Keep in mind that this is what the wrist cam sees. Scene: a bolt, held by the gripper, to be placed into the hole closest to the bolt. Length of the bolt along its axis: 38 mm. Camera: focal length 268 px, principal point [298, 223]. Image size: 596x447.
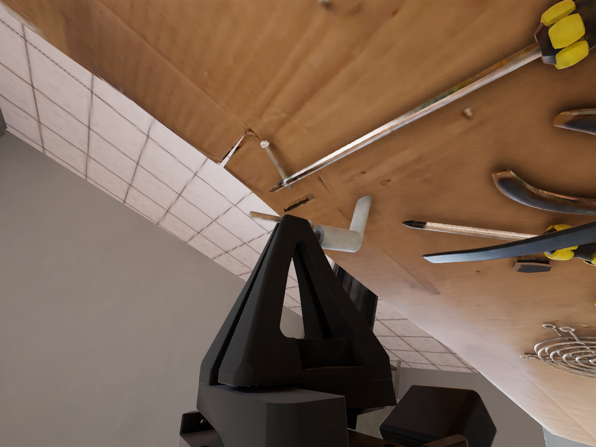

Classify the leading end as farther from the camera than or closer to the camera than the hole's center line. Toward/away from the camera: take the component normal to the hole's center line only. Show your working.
Leading end at [312, 225], hole at [317, 235]
Gap along the axis ≈ 1.9 mm
Pushed straight in, it lands at [315, 226]
Its miss has a component of 3.0 px farther from the camera
Scale that way ≈ 1.06 px/mm
Offset = 3.0 / 1.06 = 2.8 mm
Answer: farther
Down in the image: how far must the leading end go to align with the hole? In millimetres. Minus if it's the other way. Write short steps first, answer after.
Leading end at [312, 225], hole at [317, 235]
Gap along the axis ≈ 1.9 mm
Pushed straight in, it lands at [315, 226]
Its miss has a component of 9.1 px up in the image
Scale that way ≈ 1.81 px/mm
Offset = 9.1 / 1.81 = 5.0 mm
Answer: 5.0
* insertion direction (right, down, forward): [0.84, 0.15, 0.53]
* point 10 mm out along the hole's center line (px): [302, 233]
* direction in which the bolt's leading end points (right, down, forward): [0.84, 0.15, 0.52]
